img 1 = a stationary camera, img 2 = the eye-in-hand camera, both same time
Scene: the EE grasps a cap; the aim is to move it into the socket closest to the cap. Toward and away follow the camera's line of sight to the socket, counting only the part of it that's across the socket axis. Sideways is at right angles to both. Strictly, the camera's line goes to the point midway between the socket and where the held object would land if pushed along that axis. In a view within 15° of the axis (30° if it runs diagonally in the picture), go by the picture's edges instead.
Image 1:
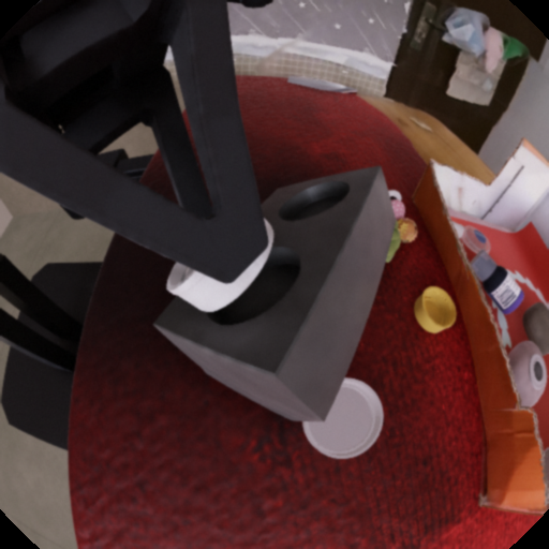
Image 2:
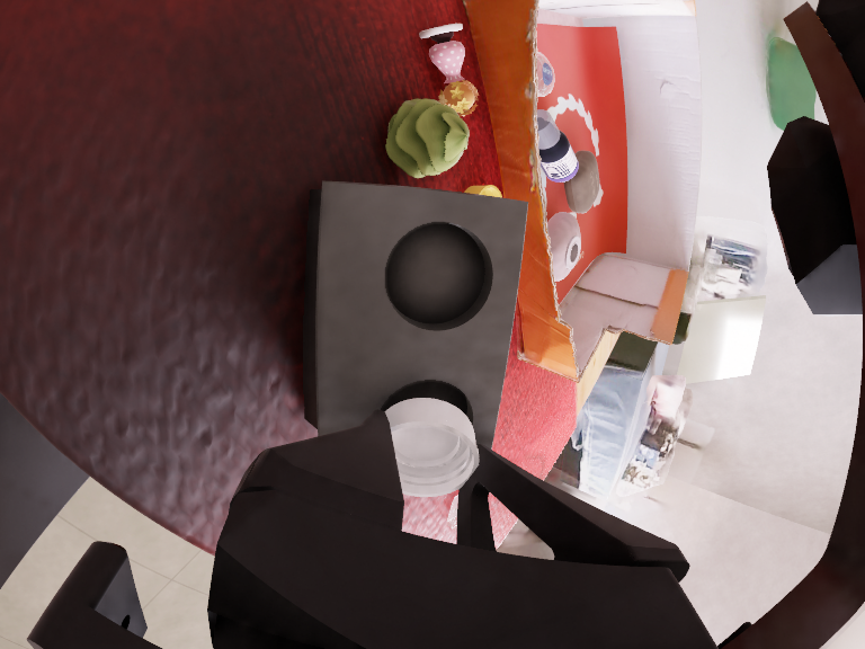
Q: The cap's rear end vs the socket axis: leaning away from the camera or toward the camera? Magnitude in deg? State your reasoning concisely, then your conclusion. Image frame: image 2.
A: Leading end at [424, 434]
10 mm back along its center line: [423, 455]
If it were straight, that would be at [429, 450]
The difference has a component of 2.8 px away from the camera
At about 2.49 px/mm, that's 2.8 / 2.49 = 1.1 mm
Its rear end leans asin(1.1 / 10) = 6° that way, so its leading end points toward the camera
Answer: Away, 6°
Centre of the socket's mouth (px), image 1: [250, 281]
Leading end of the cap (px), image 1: [236, 267]
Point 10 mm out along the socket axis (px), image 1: [233, 257]
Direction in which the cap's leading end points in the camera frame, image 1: [0.66, 0.57, 0.49]
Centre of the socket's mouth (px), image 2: [426, 424]
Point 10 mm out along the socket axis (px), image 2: [431, 439]
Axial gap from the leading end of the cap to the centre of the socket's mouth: 6.2 mm
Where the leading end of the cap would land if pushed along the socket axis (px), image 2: [421, 425]
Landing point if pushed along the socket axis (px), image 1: [246, 281]
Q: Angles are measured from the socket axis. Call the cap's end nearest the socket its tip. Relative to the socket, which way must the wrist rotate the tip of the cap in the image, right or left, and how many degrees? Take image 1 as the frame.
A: Left, 15 degrees
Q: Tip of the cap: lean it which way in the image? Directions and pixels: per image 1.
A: Left
